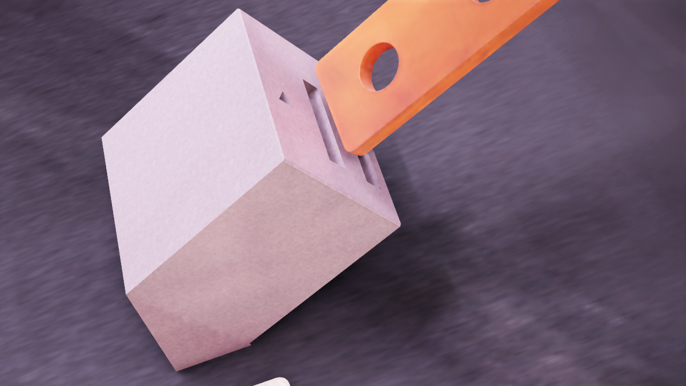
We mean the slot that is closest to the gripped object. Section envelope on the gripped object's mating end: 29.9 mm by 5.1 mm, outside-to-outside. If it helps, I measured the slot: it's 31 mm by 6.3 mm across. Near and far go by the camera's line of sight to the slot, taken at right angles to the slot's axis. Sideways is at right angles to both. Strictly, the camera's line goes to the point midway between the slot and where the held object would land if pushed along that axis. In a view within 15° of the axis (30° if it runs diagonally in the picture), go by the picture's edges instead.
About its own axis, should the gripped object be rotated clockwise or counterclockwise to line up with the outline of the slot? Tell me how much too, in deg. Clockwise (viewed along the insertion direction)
Clockwise, 10°
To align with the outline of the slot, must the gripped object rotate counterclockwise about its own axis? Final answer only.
No
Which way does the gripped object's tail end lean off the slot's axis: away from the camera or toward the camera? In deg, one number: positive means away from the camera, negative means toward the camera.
-6
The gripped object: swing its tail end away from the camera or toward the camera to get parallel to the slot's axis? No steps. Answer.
Away
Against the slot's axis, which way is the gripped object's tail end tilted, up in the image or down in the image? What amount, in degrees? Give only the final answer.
Down, 1°
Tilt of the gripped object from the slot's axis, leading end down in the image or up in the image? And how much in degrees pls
Up, 1°
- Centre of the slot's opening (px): (323,122)
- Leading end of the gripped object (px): (335,112)
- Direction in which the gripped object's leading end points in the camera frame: [-0.69, 0.54, 0.48]
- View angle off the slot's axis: 69°
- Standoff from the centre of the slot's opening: 4.4 mm
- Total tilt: 6°
